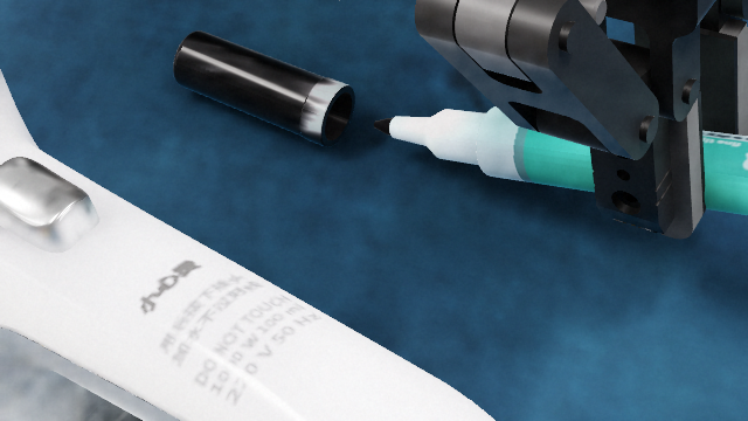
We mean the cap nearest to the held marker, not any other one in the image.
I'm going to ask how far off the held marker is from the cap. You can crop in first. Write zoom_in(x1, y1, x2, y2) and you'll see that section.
zoom_in(310, 0, 500, 190)
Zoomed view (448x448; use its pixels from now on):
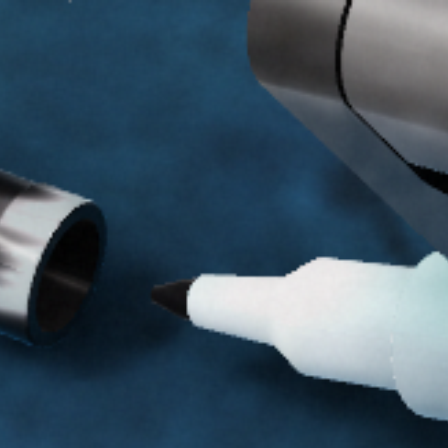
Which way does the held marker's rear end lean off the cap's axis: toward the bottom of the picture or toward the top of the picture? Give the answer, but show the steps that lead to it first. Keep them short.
Leading end at [155, 294]
30 mm back along its center line: [401, 328]
If it were straight, that would be at [416, 397]
The difference has a component of 58.5 px toward the top of the picture
At about 10.29 px/mm, that's 58.5 / 10.29 = 5.7 mm
Its rear end leans asin(5.7 / 30) = 11° that way, so its leading end points toward the bottom of the picture
Final answer: up
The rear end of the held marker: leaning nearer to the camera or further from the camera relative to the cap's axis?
nearer
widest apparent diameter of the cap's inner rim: 121 px
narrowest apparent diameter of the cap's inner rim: 49 px
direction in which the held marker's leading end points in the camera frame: [-0.80, -0.14, 0.59]
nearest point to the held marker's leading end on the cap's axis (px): [155, 310]
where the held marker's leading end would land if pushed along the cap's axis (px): [67, 259]
